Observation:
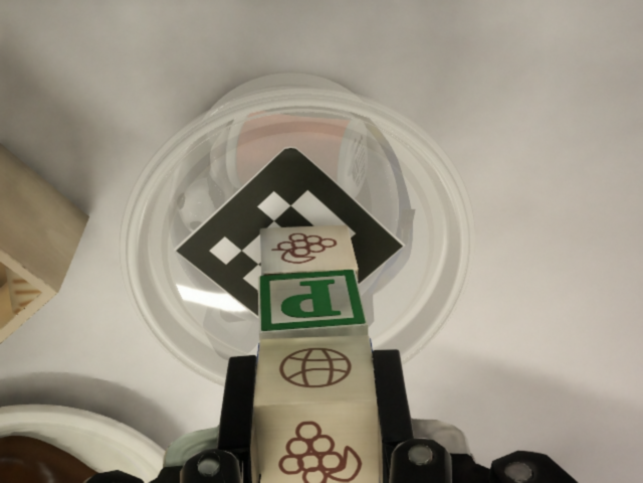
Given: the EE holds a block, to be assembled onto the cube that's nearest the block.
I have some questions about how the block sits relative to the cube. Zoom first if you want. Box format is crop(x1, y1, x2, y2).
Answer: crop(220, 230, 470, 480)
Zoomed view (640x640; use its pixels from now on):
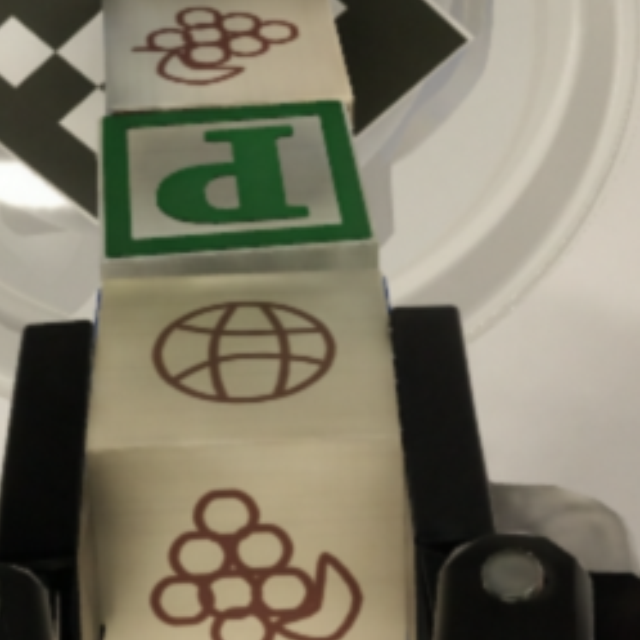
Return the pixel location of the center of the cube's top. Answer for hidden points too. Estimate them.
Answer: (244, 362)
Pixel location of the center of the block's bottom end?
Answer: (246, 391)
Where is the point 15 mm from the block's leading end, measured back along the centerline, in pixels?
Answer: (248, 479)
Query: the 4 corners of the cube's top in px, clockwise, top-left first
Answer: (97, 259), (381, 238), (381, 457), (116, 478)
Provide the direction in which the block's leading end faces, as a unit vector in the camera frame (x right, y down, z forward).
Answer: [-0.02, -0.40, 0.92]
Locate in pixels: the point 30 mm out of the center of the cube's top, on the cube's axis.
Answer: (269, 562)
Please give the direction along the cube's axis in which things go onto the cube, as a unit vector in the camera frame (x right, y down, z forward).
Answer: [-0.08, -0.48, 0.87]
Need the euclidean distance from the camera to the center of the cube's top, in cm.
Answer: 21.2 cm
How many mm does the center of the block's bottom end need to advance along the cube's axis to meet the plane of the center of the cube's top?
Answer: 5.0 mm
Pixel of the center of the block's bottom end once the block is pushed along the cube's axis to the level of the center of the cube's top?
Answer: (243, 362)
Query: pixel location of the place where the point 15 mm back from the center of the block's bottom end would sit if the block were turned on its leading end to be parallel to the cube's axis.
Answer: (258, 489)
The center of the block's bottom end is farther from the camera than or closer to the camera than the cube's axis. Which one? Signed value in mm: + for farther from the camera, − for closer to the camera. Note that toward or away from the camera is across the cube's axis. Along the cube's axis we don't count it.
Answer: 0.0
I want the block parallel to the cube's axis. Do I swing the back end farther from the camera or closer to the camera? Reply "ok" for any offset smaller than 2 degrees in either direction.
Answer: farther
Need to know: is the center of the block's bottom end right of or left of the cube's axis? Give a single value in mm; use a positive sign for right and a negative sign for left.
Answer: -0.2
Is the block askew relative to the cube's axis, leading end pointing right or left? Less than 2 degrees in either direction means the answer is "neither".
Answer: right
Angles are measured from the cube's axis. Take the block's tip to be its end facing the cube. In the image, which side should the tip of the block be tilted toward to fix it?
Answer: Left
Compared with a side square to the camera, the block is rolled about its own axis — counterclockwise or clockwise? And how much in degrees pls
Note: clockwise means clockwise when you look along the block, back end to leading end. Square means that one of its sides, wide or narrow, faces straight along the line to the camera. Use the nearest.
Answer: 1 degree counterclockwise
